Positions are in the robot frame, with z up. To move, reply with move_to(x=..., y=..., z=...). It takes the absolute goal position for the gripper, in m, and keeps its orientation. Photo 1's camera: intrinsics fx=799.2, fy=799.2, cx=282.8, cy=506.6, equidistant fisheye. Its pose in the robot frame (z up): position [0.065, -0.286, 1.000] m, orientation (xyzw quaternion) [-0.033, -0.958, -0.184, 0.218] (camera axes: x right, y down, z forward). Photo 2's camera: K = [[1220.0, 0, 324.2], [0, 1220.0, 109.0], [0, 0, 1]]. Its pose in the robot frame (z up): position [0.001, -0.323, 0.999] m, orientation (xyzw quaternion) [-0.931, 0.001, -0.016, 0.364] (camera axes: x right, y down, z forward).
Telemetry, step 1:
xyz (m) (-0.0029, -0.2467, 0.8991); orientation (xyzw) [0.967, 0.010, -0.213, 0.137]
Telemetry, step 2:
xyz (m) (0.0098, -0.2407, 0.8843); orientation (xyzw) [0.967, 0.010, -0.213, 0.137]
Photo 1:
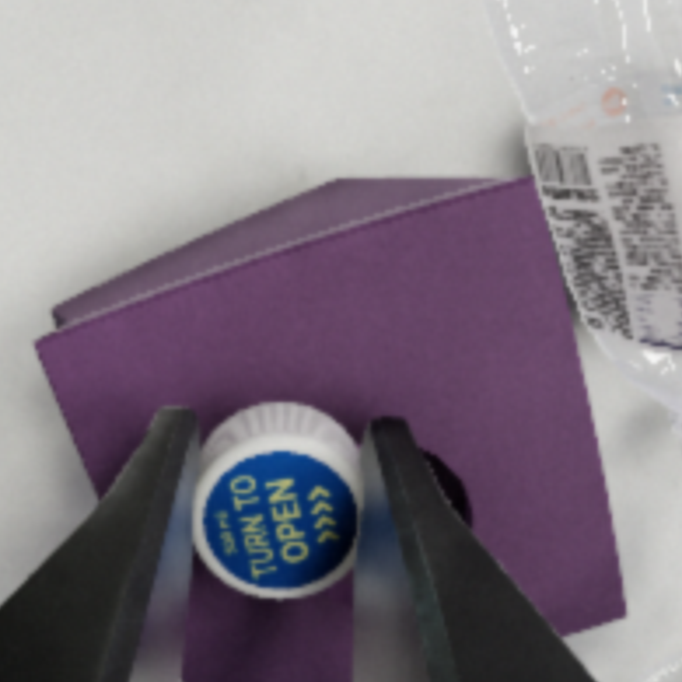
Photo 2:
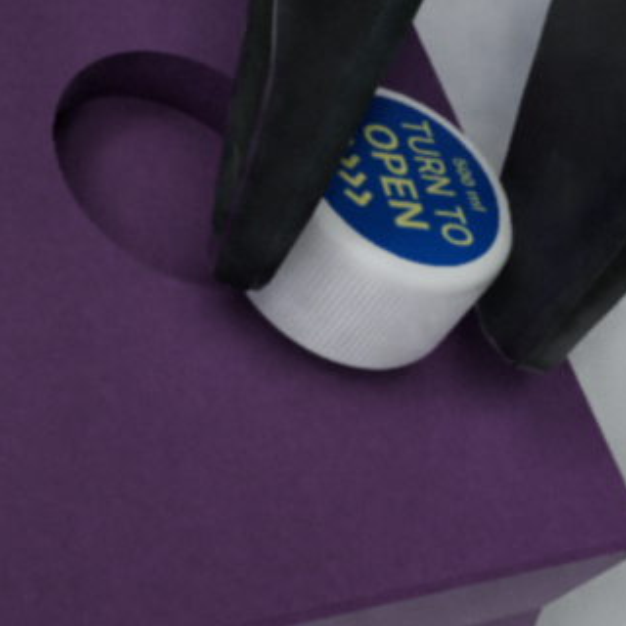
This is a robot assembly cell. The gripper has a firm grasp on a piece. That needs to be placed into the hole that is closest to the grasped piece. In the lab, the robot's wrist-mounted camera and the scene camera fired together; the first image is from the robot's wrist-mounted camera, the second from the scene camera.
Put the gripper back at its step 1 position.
move_to(x=-0.0029, y=-0.2467, z=0.8991)
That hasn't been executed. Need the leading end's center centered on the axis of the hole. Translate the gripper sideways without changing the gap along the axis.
move_to(x=-0.0069, y=-0.2311, z=0.8931)
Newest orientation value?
[0.967, 0.010, -0.213, 0.137]
